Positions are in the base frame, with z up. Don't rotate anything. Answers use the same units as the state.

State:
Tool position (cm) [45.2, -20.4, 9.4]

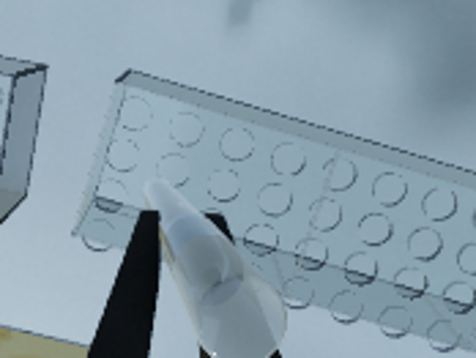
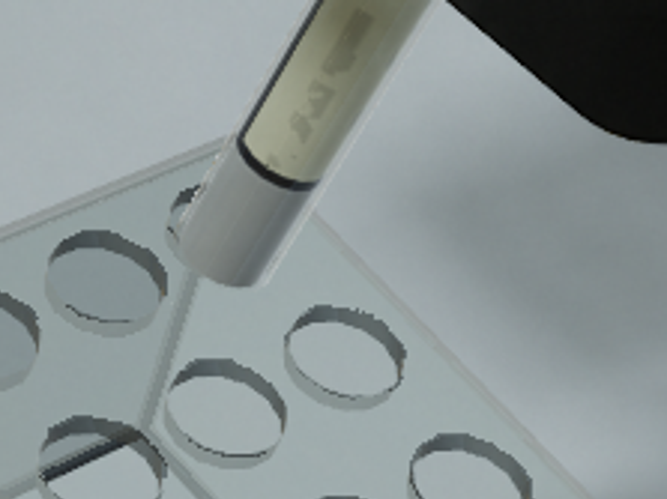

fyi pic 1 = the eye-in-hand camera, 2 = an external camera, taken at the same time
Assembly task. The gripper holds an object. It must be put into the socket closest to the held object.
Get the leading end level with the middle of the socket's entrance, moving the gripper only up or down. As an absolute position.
[45.2, -20.4, 7.5]
